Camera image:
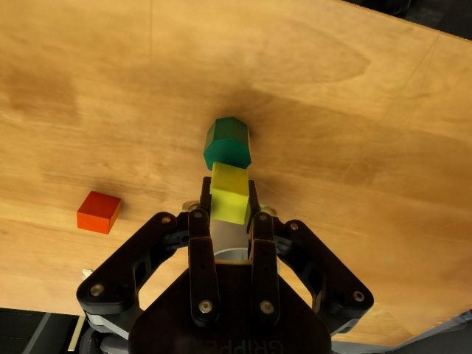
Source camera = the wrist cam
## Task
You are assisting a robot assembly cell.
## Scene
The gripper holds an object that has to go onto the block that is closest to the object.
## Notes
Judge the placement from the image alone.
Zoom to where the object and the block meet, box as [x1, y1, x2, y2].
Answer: [170, 100, 290, 220]
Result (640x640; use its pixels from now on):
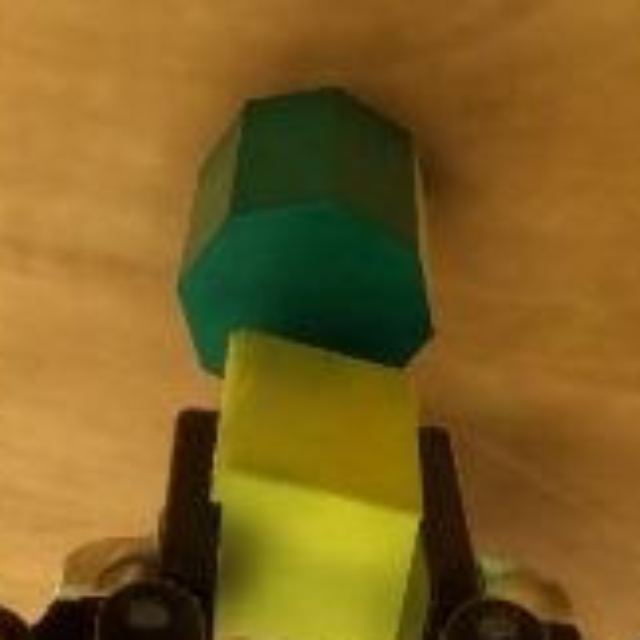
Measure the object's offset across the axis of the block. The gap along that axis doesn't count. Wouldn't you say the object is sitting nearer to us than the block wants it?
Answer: No
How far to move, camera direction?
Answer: 14.4 mm toward the camera.
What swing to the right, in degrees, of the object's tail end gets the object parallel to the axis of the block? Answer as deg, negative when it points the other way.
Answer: -1
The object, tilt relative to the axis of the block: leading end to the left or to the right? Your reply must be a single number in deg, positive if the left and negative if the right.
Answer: 1
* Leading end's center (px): (315, 424)
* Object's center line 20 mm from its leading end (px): (313, 507)
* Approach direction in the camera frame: [0.01, -0.64, 0.77]
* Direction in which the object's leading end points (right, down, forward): [-0.01, -0.59, 0.81]
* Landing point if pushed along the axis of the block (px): (317, 388)
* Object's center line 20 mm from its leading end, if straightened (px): (311, 514)
